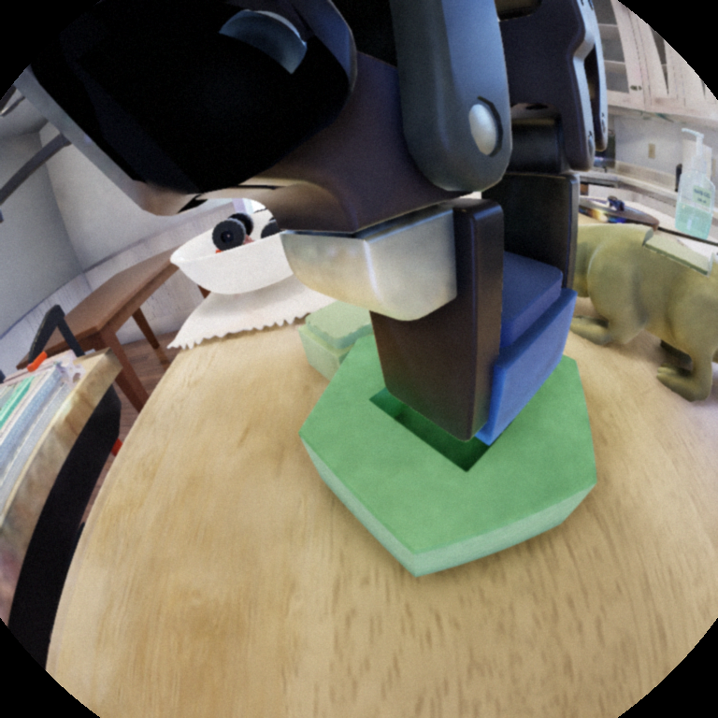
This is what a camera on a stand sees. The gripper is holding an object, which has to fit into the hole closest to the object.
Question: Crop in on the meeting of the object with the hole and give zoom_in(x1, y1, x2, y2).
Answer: zoom_in(270, 250, 590, 570)
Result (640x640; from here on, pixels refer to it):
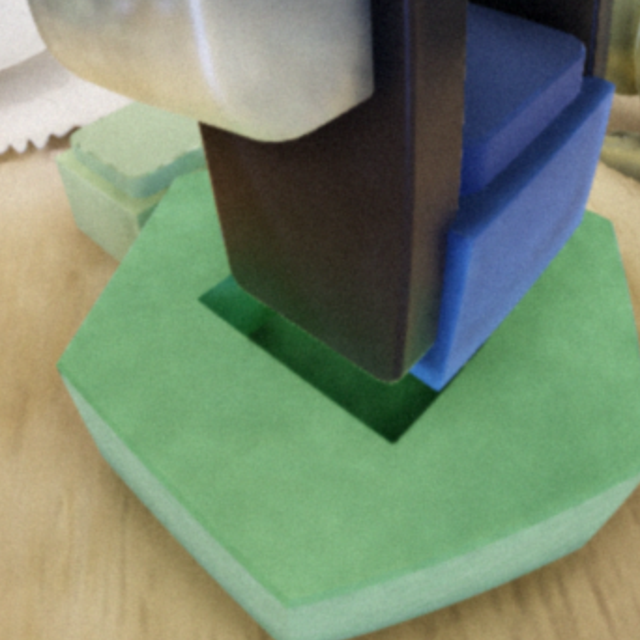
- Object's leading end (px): (409, 231)
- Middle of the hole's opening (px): (372, 289)
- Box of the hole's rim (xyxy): [196, 185, 537, 445]
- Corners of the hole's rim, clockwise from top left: (196, 299), (354, 185), (537, 276), (392, 445)
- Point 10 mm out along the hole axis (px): (376, 230)
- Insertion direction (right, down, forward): [0.17, 0.78, 0.60]
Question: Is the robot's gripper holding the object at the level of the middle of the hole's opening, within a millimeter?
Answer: No
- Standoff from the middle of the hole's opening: 10.7 mm
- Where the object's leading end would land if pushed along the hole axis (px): (403, 295)
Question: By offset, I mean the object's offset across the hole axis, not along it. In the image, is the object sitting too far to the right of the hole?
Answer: Yes
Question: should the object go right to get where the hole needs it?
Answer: no
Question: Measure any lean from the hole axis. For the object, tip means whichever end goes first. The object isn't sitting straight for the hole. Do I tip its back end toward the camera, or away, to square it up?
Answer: Away
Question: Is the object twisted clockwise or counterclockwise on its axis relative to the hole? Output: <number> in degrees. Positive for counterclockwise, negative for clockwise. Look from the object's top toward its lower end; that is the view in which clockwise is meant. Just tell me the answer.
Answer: -1.8
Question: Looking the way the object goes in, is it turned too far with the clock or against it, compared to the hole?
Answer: With it
